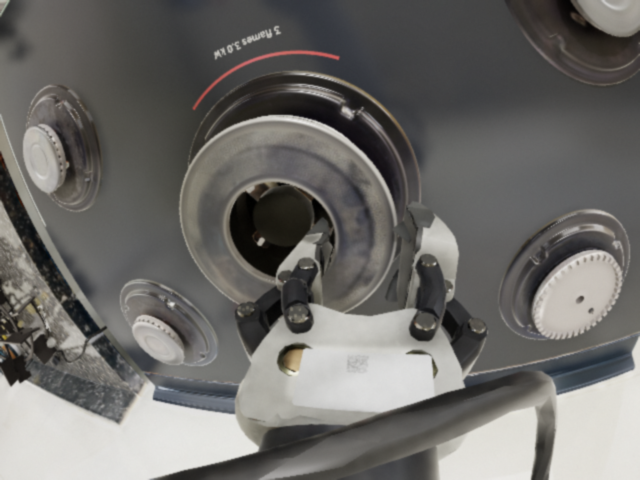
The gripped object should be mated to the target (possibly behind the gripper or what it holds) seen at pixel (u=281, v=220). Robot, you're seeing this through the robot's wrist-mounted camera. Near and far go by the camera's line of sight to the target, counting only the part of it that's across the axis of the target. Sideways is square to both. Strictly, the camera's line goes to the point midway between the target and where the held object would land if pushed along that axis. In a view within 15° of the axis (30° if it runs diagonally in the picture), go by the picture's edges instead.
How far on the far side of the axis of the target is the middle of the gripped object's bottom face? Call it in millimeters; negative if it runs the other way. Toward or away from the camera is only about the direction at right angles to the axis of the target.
-5.3
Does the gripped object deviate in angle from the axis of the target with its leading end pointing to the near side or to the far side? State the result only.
Far side
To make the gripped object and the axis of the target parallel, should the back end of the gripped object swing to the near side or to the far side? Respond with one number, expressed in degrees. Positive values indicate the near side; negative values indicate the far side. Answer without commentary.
-3
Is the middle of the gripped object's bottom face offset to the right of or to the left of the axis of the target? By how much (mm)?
3.7 mm right
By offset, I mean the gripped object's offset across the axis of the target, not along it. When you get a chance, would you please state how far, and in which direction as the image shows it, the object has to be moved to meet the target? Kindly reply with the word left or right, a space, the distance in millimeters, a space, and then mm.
left 3.7 mm
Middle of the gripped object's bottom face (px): [280, 233]
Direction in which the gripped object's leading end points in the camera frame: [0.16, -0.47, 0.87]
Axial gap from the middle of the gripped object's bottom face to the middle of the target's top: 20.5 mm
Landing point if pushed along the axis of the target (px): [289, 217]
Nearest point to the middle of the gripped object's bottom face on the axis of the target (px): [271, 236]
